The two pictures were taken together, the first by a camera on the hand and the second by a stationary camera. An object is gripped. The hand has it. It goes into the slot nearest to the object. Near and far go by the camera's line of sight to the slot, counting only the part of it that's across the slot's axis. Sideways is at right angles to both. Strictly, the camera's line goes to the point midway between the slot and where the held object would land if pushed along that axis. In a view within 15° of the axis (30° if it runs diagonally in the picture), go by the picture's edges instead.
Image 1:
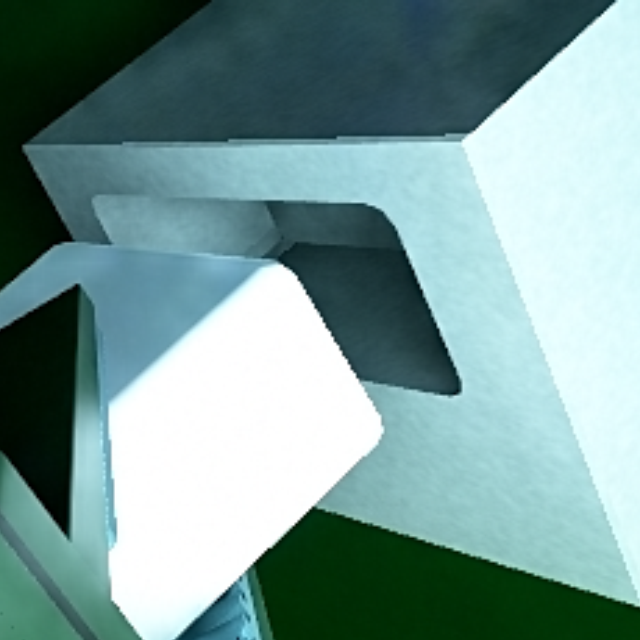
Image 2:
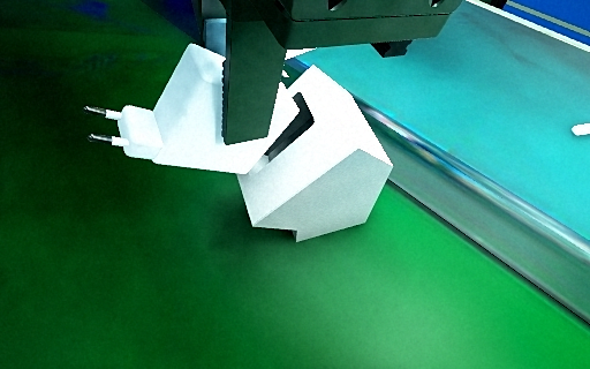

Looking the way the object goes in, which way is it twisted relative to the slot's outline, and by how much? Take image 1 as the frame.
Counterclockwise, 5°
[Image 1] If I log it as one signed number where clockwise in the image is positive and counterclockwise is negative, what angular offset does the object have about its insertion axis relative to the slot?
-5°
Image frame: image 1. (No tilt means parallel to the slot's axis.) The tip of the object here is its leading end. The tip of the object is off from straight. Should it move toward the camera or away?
away
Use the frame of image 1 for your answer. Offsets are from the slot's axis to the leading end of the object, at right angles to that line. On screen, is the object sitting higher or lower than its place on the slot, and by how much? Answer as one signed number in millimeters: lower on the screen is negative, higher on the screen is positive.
+1 mm
